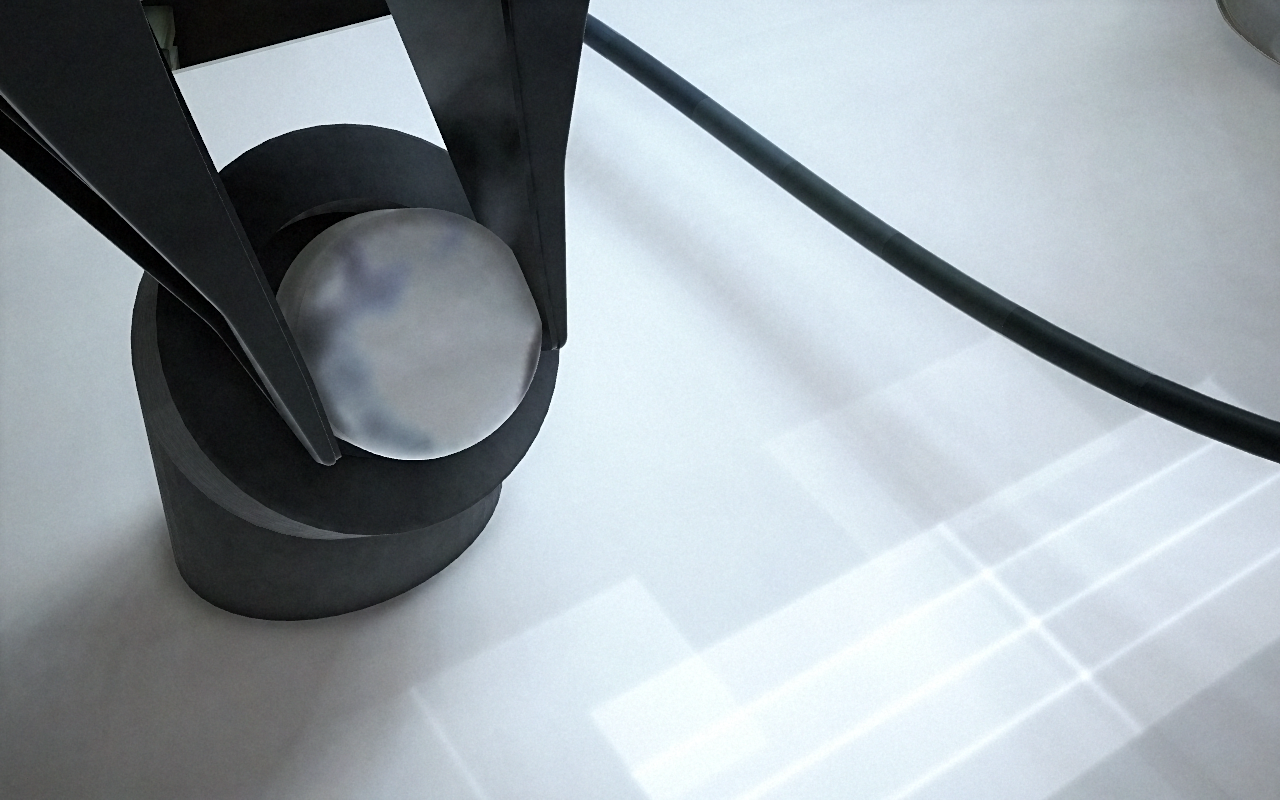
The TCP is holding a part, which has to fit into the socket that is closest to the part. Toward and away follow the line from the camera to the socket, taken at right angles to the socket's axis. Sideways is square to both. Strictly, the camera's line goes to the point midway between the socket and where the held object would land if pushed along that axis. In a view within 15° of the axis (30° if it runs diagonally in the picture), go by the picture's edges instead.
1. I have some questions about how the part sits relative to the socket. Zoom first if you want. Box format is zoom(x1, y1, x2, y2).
zoom(200, 40, 710, 550)
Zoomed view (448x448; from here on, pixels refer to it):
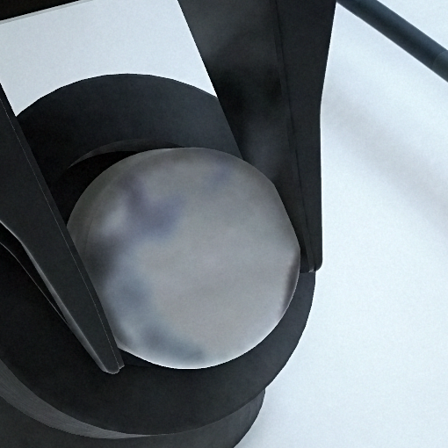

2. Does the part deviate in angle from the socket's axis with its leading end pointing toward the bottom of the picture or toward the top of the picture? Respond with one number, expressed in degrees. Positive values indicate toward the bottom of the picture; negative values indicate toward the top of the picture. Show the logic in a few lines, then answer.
Leading end at (170, 254)
10 mm back along its center line: (185, 258)
If it were straight, that would be at (187, 246)
The difference has a component of 10.1 px toward the bottom of the picture
At about 5.34 px/mm, that's 10.1 / 5.34 = 1.9 mm
Its back end leans asin(1.9 / 10) = 11° that way, so its leading end points toward the top of the picture
Answer: -11

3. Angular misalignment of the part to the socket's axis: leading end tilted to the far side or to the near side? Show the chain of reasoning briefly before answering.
Leading end at (170, 254)
10 mm back along its center line: (185, 258)
If it were straight, that would be at (187, 246)
The difference has a component of 6.9 px to the near side
At about 4.96 px/mm, that's 6.9 / 4.96 = 1.4 mm
Its back end leans asin(1.4 / 10) = 8° that way, so its leading end points to the far side
Answer: Far side

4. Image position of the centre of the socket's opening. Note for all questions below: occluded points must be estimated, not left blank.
(151, 251)

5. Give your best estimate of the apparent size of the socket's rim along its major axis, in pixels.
233 px

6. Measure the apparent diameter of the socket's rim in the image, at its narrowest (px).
220 px

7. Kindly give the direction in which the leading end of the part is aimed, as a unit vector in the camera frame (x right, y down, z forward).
[-0.44, -0.12, 0.89]

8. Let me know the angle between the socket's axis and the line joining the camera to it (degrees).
20°

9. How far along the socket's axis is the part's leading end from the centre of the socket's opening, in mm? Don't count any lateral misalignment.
8.8 mm

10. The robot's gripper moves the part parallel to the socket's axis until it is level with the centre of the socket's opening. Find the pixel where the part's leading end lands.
(155, 261)
